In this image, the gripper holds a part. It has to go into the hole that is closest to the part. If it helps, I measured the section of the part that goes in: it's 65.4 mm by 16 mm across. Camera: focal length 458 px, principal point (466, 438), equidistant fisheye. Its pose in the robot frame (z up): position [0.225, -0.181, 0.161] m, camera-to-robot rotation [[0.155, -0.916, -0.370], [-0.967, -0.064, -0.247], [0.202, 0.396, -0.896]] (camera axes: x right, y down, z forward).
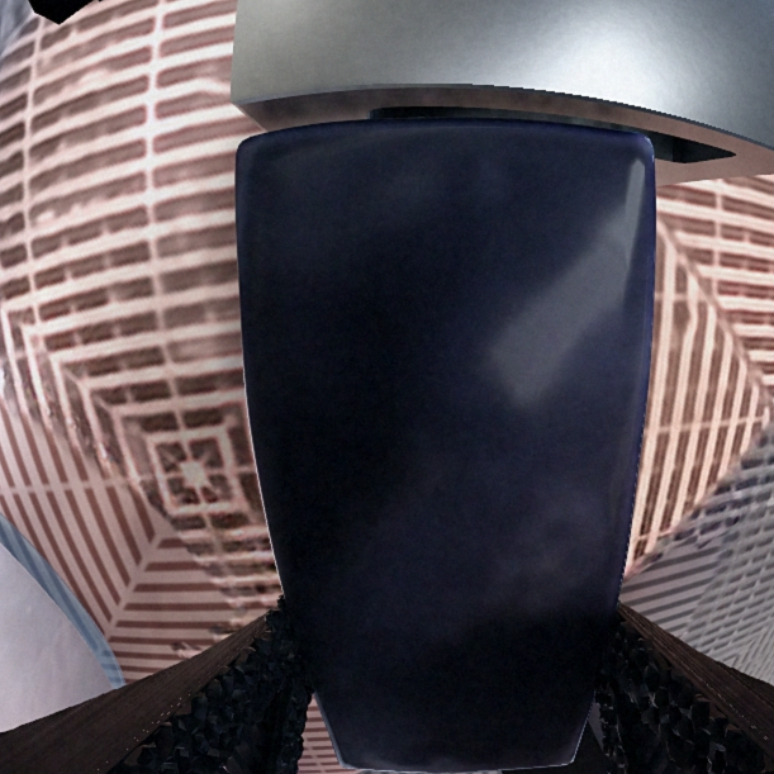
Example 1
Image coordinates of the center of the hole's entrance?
(561, 131)

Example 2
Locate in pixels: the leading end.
(442, 125)

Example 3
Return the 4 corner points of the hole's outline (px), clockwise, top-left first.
(364, 108), (743, 155), (684, 164), (370, 138)

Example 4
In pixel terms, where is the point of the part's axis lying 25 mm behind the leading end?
(443, 274)

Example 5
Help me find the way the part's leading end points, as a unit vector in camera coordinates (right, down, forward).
[-0.01, -0.95, -0.32]

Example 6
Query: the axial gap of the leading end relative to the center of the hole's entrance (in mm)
2.8

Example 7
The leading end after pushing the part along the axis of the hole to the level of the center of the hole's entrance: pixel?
(442, 109)

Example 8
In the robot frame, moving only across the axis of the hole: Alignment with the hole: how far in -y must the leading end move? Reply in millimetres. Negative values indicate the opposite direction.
23.2

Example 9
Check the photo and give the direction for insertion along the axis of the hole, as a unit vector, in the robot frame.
[0.99, 0.17, 0.00]

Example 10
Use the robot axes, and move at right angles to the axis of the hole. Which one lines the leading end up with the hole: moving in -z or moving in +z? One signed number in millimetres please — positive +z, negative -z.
-7.6

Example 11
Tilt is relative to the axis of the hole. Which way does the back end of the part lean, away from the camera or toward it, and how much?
Toward the camera, 5 degrees.

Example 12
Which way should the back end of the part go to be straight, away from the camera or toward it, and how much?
Away from the camera, 5 degrees.

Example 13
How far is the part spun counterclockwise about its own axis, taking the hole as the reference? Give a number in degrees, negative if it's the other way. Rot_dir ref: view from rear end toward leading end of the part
8

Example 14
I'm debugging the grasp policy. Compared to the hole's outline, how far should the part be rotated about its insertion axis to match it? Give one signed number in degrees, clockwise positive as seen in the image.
8°

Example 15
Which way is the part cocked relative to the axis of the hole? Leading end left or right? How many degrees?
0°

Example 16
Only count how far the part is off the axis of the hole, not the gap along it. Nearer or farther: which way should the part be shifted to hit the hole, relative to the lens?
Farther

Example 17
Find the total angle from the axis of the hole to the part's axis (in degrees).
5
